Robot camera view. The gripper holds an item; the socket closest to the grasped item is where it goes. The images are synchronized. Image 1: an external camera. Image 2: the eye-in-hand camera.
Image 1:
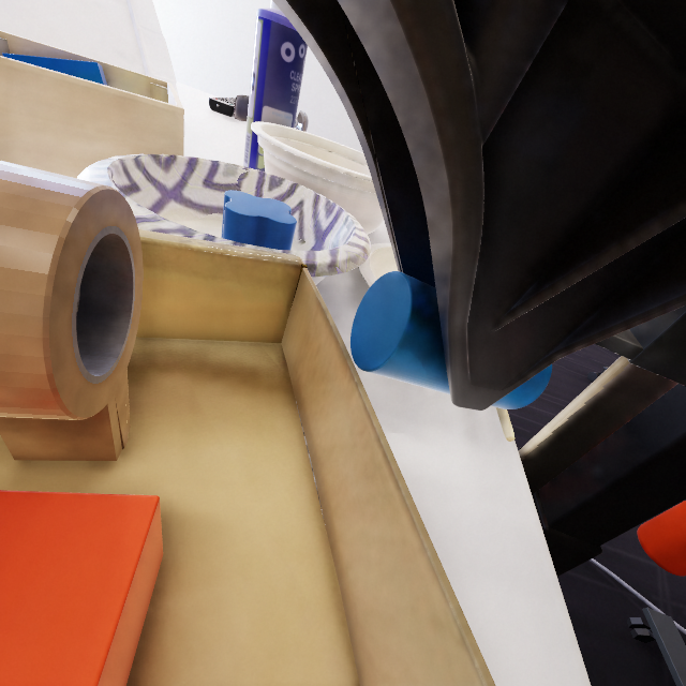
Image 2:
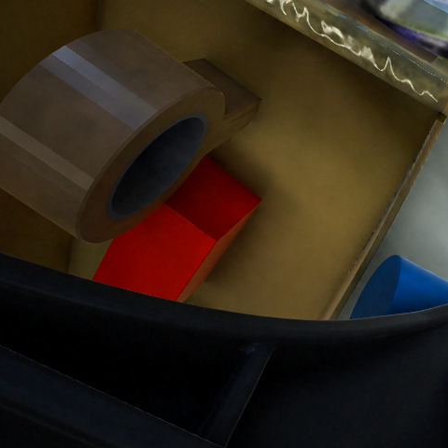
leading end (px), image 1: (376, 320)
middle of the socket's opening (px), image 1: (110, 305)
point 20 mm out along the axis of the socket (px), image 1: (209, 319)
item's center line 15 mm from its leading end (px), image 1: (417, 335)
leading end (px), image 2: (369, 306)
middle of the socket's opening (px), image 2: (161, 165)
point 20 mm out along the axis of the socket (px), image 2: (228, 212)
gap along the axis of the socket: 63 mm
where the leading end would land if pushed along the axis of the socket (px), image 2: (155, 158)
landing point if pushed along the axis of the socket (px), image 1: (116, 278)
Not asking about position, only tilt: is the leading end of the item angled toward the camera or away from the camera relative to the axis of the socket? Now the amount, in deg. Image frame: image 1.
toward, 6.9 deg
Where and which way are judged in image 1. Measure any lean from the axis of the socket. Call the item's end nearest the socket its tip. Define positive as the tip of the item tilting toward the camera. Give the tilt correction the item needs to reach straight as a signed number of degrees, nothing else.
-6.9
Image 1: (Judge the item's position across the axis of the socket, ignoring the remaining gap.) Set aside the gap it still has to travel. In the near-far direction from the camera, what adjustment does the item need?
Move it nearer the camera.
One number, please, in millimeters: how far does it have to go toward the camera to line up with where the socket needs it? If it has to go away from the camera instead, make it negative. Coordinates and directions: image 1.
+2 mm
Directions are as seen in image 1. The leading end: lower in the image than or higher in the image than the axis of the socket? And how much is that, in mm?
higher, 6 mm
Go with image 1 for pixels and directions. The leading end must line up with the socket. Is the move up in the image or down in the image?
down
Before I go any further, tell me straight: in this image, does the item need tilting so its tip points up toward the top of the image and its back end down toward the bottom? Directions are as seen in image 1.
No
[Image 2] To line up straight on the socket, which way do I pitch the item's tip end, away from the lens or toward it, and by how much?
Away from the lens, 7.7°
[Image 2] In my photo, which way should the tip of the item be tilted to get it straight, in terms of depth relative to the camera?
Away from the camera
